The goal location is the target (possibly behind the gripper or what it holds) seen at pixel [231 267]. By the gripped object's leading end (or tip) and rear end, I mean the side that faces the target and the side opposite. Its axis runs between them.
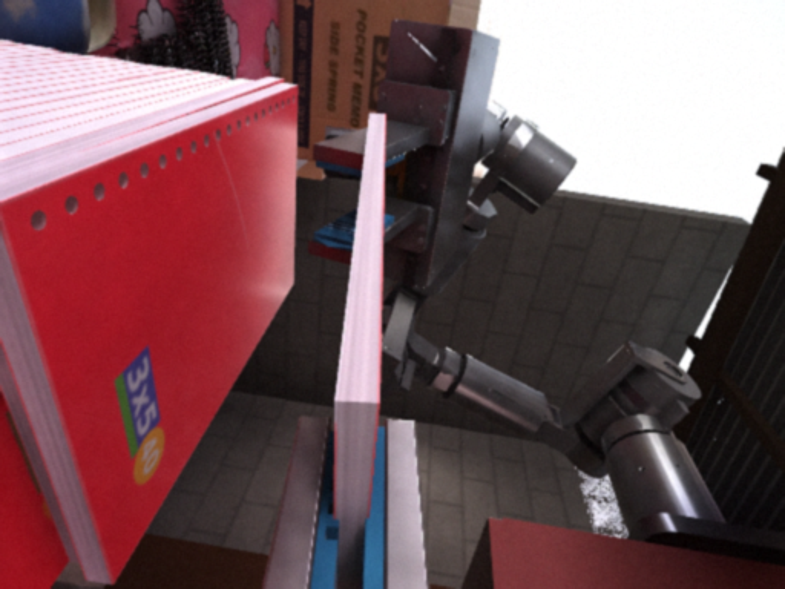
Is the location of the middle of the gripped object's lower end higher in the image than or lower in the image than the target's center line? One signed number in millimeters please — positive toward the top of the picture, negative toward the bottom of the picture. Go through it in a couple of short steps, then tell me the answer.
Leading end at (354, 321), target at (231, 267)
Gap along the axis ≈ 35.6 mm
Pushed straight on, it lands at (232, 301)
Its miss has a component of 33.9 px toward the bottom of the picture
Scale that way ≈ 3.56 px/mm
Offset = 33.9 / 3.56 = 9.5 mm
Answer: -9.5
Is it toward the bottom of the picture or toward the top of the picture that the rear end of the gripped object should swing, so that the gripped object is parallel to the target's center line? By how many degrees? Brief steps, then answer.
Leading end at (354, 321)
10 mm back along its center line: (389, 323)
If it were straight, that would be at (389, 327)
The difference has a component of 3.6 px toward the top of the picture
At about 3.52 px/mm, that's 3.6 / 3.52 = 1.0 mm
Its rear end leans asin(1.0 / 10) = 6° that way, so its leading end points toward the bottom of the picture
Answer: down, 6 deg
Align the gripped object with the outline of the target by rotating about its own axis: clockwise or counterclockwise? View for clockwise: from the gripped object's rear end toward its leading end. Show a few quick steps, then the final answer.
Across its leading end, its midline runs from (351, 414) to (360, 189)
Matched to the target, that would run from (350, 423) to (361, 183)
So it's rolled about 6° counterclockwise
Answer: clockwise
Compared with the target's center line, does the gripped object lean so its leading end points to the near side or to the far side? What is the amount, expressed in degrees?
near side, 4 deg
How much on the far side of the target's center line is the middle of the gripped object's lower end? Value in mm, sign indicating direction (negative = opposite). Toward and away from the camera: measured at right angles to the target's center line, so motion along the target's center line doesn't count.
5.4
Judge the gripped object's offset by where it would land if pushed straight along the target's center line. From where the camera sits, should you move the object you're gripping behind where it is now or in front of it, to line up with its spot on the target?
In front
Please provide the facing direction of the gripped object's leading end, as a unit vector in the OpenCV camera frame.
[-1.00, -0.06, -0.05]
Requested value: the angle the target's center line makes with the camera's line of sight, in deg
69 deg
